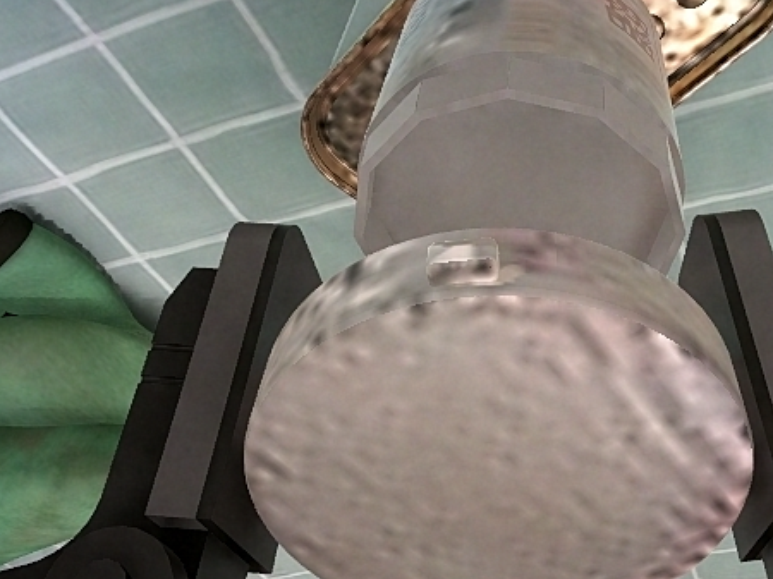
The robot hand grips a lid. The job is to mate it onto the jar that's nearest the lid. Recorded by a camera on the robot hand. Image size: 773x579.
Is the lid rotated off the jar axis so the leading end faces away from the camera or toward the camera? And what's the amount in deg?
Away, 7.4 degrees

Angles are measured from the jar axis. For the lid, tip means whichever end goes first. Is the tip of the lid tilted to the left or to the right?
The tip is tilted to the left.

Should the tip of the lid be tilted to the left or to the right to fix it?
The tip should be tilted to the right.

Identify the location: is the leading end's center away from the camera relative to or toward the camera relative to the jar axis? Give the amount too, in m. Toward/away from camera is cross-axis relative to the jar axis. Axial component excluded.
Toward, 0.002 m

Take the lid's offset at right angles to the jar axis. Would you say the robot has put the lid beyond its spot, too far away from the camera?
No
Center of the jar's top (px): (517, 235)
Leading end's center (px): (501, 420)
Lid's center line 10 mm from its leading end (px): (500, 487)
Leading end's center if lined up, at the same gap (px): (501, 433)
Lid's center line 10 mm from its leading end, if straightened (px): (495, 494)
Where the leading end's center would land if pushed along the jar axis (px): (517, 222)
